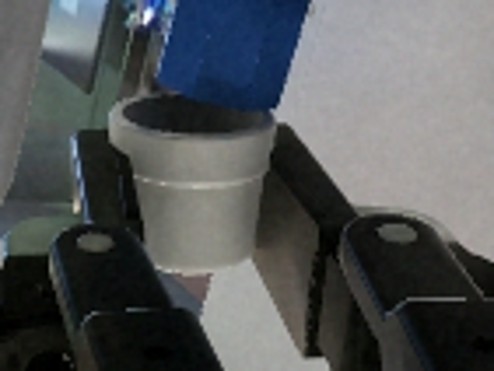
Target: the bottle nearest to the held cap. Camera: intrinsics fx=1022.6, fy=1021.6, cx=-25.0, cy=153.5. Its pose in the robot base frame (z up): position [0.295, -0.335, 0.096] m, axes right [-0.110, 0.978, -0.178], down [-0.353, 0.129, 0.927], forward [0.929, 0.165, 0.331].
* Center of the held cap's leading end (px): [191, 113]
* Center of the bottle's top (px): [215, 90]
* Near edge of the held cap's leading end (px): [185, 138]
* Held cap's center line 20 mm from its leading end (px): [185, 231]
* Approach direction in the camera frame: [0.18, -0.93, -0.33]
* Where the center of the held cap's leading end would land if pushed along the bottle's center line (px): [197, 90]
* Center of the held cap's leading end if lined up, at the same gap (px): [209, 112]
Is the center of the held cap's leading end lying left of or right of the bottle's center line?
Left
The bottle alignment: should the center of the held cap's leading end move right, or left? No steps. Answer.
Right
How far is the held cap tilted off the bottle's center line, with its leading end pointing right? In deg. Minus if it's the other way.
-11
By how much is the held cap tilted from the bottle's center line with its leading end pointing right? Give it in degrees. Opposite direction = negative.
-11
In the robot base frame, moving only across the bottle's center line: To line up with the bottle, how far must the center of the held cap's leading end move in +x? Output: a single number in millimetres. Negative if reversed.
+2.1
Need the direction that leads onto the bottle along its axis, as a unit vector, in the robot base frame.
[0.00, 0.00, -1.00]
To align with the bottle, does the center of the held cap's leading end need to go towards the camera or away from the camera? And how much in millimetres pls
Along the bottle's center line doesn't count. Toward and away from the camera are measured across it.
Can't tell exactly from this view: somewhere between 1.0 mm away and 12.0 mm away. I'd look again from closer, or from another side.
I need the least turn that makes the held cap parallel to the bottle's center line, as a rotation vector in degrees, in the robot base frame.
[11, 2, 0]
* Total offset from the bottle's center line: 4.3 mm
